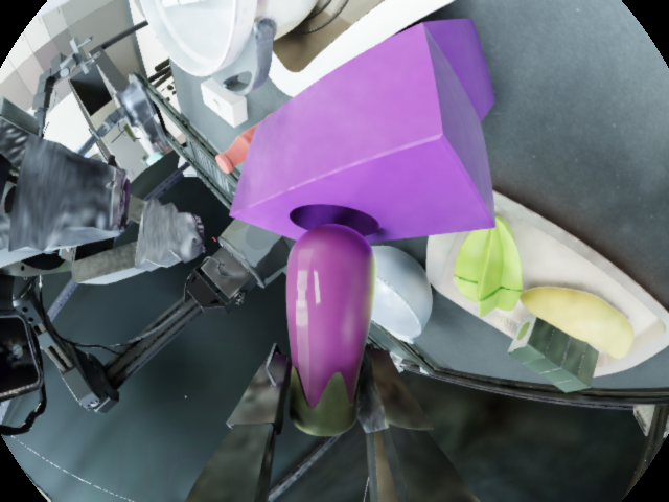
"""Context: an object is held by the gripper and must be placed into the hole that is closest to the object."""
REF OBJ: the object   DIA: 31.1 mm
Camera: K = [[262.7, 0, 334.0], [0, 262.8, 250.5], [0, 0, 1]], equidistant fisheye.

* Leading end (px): (334, 226)
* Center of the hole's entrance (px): (334, 223)
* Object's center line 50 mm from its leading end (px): (326, 367)
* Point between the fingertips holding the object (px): (325, 353)
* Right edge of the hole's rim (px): (378, 229)
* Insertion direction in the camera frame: [0.12, -0.96, 0.24]
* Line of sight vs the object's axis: 71°
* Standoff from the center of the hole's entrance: 2.8 mm
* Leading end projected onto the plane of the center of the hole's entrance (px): (335, 219)
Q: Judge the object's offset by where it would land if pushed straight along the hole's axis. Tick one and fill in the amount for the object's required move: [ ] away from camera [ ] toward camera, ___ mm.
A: Away from camera, 4.4 mm
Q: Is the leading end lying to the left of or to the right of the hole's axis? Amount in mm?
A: Right, 0.3 mm
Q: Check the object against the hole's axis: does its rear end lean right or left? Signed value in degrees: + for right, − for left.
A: 4
